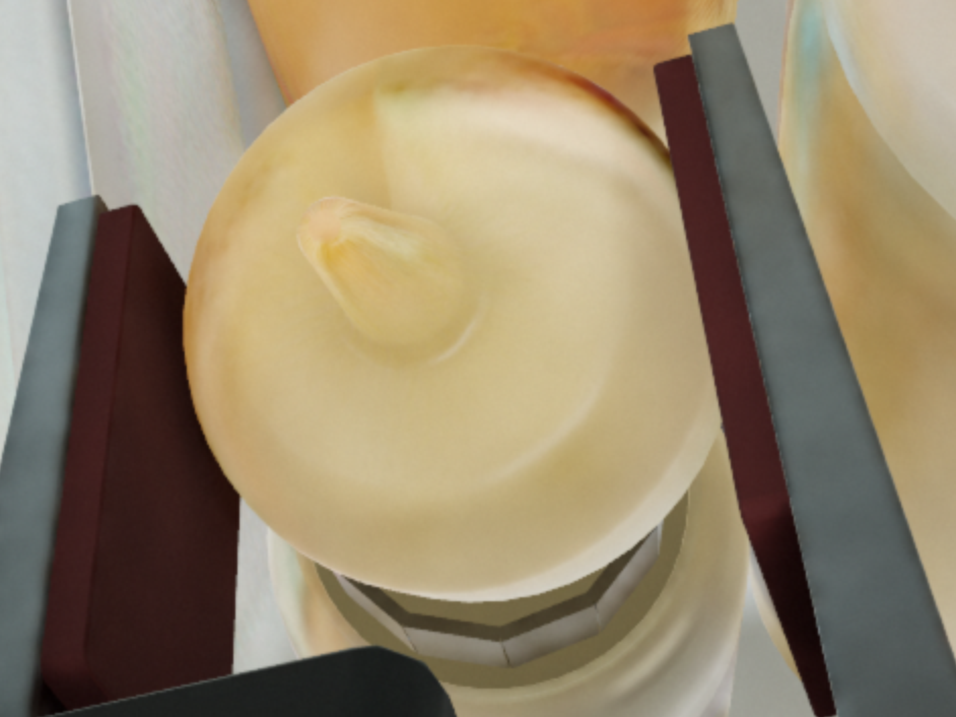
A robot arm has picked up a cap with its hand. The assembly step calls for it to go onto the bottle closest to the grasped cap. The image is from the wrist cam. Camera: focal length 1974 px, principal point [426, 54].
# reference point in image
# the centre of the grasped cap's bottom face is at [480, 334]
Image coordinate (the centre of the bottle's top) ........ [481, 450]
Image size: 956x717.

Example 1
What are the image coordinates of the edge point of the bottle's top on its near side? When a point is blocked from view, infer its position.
[534, 632]
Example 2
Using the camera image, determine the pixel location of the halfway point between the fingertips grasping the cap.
[434, 233]
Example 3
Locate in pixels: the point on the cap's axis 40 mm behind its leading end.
[329, 230]
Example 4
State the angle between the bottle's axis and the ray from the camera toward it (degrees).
17.1 degrees
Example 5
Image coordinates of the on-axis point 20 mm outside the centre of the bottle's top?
[461, 386]
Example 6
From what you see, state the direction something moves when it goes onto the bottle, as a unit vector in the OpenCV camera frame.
[0.12, 0.46, 0.88]
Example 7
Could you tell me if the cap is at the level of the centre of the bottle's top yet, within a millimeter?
no
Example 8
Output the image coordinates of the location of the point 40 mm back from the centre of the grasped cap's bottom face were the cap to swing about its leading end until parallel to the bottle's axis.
[423, 124]
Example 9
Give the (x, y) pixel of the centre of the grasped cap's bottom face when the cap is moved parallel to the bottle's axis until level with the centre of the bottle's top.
[512, 455]
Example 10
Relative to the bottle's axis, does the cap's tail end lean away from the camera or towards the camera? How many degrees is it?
towards, 7.0 degrees
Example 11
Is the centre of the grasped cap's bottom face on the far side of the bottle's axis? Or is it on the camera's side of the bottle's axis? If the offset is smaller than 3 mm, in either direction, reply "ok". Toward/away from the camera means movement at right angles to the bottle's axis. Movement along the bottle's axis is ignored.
ok
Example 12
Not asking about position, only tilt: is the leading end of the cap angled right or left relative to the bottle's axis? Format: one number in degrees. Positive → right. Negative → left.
10.9
